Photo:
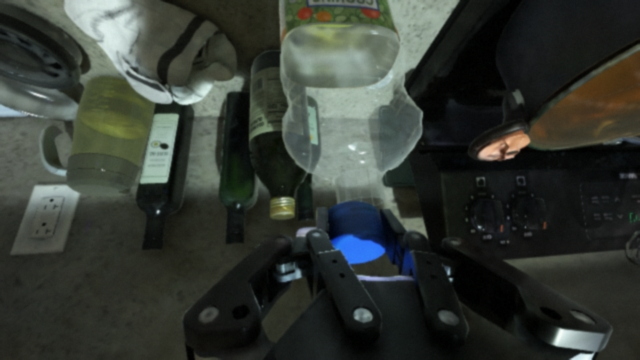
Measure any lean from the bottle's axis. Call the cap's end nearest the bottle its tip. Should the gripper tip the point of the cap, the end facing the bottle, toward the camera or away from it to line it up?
Toward the camera

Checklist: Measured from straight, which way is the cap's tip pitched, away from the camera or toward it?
The tip is pitched 25° away from the camera.

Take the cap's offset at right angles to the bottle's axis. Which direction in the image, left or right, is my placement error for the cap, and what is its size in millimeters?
Left, 9 mm
